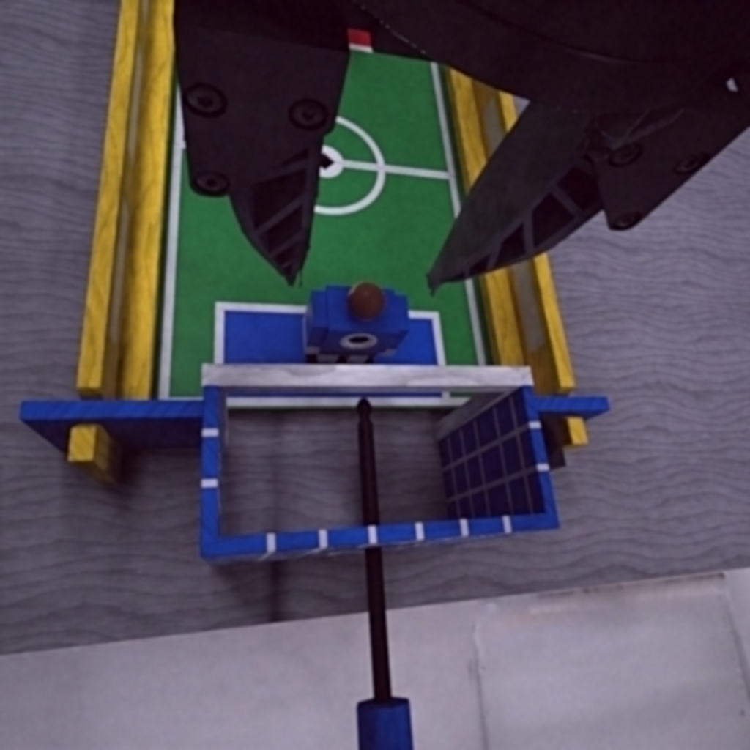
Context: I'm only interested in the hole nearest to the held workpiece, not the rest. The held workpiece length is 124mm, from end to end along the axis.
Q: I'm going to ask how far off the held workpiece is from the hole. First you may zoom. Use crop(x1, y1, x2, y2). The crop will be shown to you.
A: crop(260, 310, 490, 540)
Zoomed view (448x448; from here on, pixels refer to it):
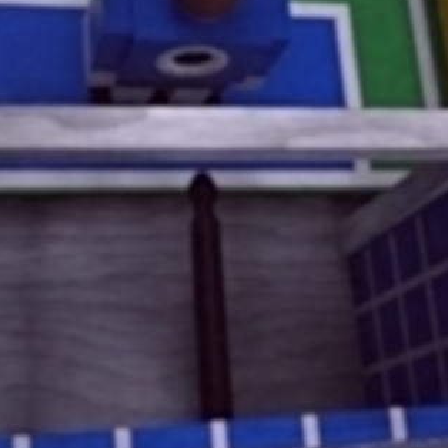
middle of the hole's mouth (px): (192, 61)
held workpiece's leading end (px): (201, 173)
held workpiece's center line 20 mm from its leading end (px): (209, 294)
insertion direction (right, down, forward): [-0.08, -0.94, 0.33]
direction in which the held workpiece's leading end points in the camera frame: [-0.07, -0.93, 0.35]
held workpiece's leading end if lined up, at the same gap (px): (200, 170)
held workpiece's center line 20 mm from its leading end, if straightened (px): (210, 294)
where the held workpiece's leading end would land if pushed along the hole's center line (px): (192, 65)

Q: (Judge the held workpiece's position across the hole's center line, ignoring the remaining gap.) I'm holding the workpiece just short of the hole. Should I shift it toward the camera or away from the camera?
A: I should shift it toward the camera.

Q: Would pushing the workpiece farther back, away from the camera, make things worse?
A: Yes

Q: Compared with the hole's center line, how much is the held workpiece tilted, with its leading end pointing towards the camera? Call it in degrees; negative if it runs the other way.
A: -1.2
